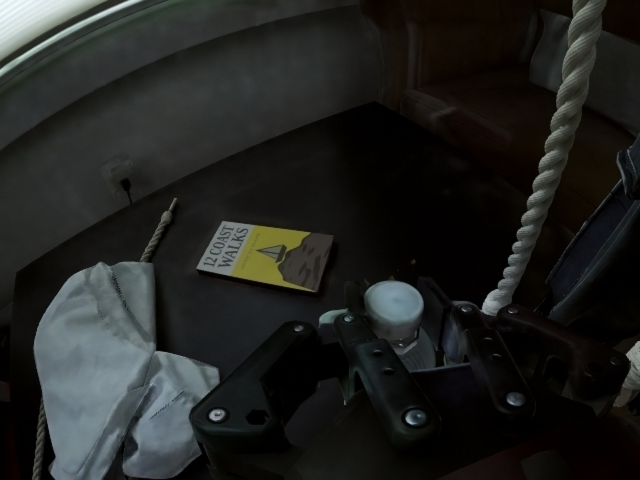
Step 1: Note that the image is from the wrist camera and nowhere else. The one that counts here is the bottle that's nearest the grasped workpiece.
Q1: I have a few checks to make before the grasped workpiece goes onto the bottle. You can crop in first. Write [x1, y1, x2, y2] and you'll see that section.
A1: [320, 270, 420, 370]
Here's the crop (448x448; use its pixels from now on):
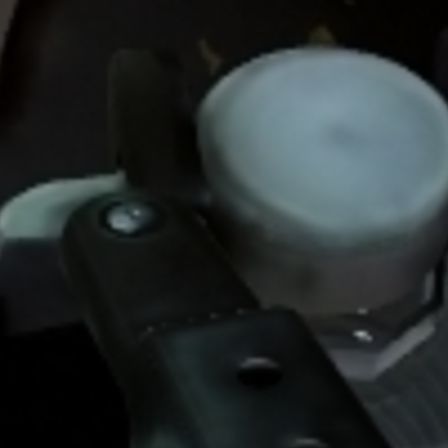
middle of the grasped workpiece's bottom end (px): x=318, y=209
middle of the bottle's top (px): x=346, y=255
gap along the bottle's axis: 3.6 mm
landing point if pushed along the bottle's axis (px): x=316, y=224
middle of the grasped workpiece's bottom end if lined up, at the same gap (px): x=349, y=241
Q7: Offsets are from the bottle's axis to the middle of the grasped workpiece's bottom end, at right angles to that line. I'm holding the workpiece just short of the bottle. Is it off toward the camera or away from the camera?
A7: It's off away from the camera.
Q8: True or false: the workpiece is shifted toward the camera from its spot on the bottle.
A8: False
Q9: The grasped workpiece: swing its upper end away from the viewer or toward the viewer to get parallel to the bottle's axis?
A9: toward
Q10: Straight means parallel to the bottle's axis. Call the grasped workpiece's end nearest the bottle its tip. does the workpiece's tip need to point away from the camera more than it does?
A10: yes
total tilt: 12.6°
